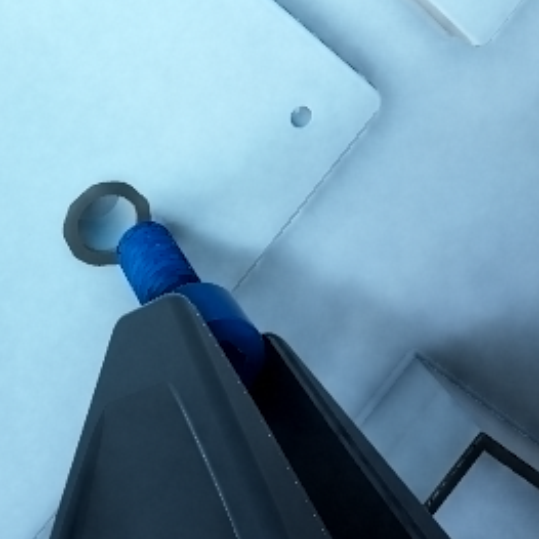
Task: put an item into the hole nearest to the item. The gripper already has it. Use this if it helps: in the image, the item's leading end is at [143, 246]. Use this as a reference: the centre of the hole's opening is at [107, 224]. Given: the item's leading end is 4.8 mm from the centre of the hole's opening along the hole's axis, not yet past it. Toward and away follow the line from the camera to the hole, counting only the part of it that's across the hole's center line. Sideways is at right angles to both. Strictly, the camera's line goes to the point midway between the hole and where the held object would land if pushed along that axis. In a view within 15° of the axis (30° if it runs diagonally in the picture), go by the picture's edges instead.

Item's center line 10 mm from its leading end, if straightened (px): [164, 285]

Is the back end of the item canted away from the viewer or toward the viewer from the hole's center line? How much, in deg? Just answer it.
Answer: Toward, 0.1°
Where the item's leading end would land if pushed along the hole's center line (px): [134, 229]
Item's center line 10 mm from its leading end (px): [165, 284]
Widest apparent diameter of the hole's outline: 64 px
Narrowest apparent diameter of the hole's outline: 54 px

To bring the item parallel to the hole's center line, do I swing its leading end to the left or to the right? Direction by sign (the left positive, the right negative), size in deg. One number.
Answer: -1.2

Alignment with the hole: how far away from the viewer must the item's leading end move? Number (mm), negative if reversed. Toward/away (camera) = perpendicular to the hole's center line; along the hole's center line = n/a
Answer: -2.8

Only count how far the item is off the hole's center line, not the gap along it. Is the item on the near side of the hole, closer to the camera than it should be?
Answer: No
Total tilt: 1.2°
